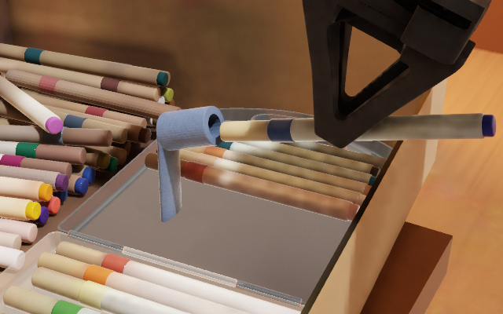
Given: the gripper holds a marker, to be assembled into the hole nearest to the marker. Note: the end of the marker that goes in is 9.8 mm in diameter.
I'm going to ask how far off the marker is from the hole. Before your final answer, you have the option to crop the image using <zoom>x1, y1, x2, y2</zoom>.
<zoom>180, 70, 290, 180</zoom>
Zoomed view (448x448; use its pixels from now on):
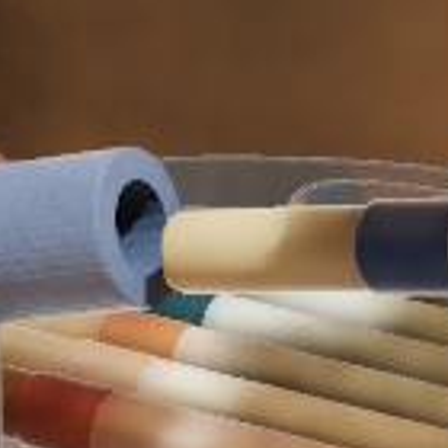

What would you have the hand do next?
Tilt the marker's rear end 5° toward the top of the picture, pivoting on its leading end. Shift the marker 3.5 mm toward the top of the picture. Then push it straight in.

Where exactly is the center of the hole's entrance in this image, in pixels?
[141, 227]

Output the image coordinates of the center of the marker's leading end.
[177, 252]

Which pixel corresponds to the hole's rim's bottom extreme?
[147, 275]

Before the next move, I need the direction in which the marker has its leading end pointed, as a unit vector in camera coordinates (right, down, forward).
[-0.88, 0.00, 0.48]

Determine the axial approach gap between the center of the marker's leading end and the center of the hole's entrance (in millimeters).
4.4 mm

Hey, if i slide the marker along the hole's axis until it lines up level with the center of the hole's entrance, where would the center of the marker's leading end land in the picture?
[146, 256]

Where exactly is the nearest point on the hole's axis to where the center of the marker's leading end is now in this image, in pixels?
[173, 223]
